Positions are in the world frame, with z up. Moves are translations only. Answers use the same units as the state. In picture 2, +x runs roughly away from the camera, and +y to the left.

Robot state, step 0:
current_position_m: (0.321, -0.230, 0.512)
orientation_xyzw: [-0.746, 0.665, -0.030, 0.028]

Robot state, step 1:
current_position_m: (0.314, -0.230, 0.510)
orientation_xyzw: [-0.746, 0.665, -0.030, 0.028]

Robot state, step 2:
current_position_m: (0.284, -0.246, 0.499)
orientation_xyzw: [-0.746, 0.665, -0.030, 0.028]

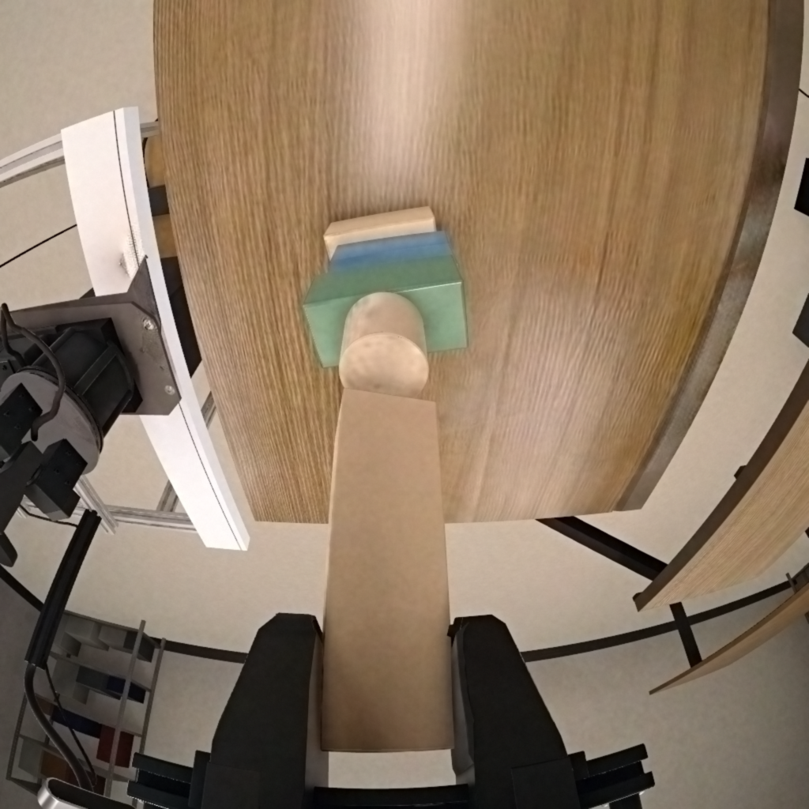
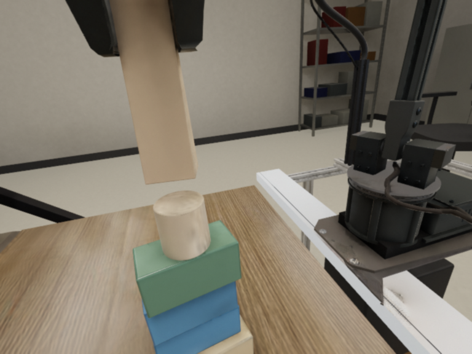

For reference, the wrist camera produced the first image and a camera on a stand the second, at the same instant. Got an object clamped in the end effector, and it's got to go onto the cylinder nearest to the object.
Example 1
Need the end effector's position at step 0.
(0.321, -0.230, 0.512)
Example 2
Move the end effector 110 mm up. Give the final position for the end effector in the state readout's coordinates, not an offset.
(0.284, -0.246, 0.609)
